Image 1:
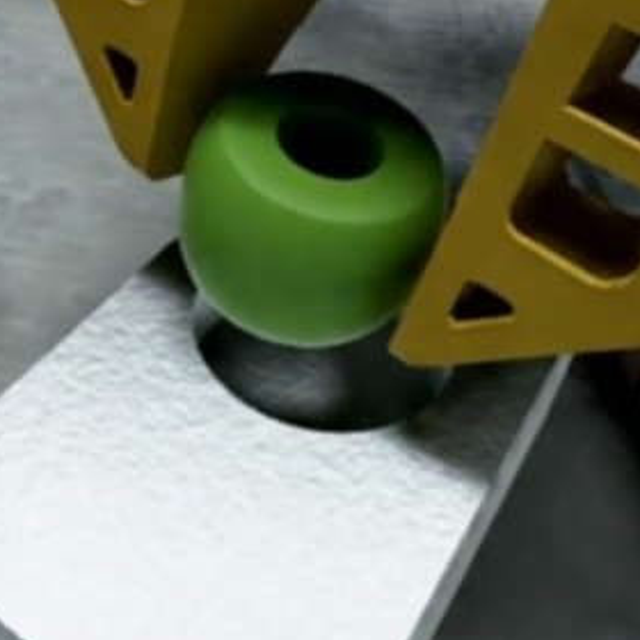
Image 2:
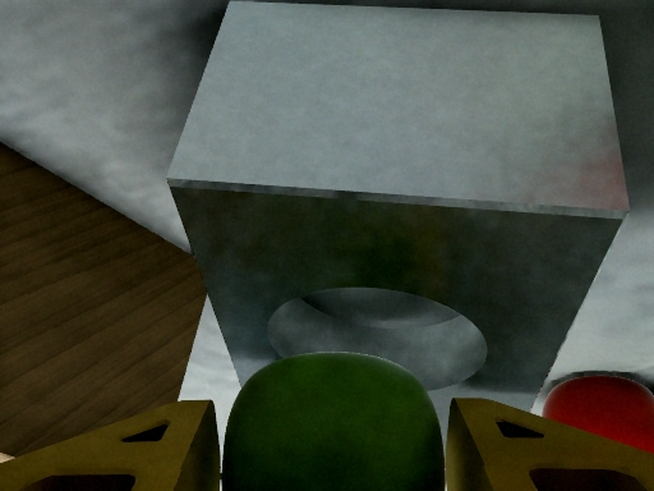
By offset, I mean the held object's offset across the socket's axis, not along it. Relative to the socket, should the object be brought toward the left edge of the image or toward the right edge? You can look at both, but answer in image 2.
It should be brought toward the right edge.
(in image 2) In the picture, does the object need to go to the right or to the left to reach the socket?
It needs to go to the right.
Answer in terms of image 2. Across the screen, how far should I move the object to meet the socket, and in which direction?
5.2 mm to the right
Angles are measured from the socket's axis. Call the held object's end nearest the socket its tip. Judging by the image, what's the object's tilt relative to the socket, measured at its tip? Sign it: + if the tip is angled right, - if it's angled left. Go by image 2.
-8°
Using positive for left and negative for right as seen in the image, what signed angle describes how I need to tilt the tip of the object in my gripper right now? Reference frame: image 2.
-8°
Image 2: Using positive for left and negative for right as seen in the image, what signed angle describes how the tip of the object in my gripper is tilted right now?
8°
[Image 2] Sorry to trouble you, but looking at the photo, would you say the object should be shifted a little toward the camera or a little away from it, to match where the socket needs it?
toward
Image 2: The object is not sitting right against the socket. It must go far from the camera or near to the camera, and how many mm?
Near to the camera, by 0.8 mm.
